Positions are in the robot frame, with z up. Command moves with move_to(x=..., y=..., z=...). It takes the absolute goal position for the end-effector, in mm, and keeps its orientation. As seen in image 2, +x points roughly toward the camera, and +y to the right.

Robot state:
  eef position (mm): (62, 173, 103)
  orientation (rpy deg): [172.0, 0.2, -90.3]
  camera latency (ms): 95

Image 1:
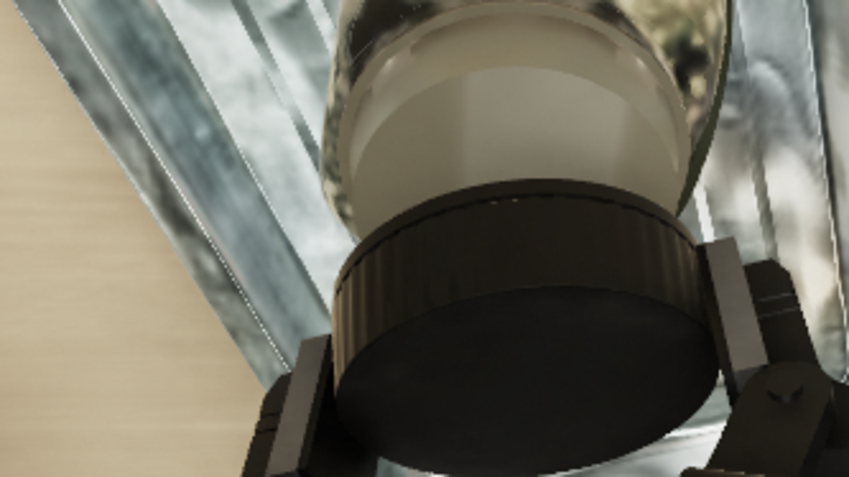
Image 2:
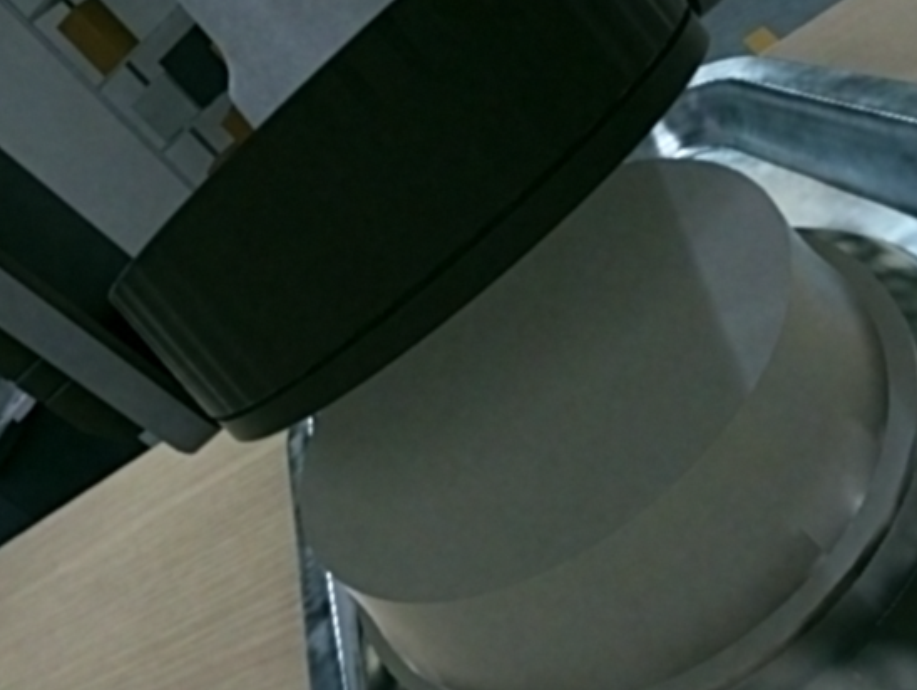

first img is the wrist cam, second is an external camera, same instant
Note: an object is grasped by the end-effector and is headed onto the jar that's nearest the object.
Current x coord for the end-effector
62

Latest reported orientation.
[172.0, 0.2, -90.3]

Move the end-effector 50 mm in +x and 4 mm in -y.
move_to(x=112, y=169, z=103)
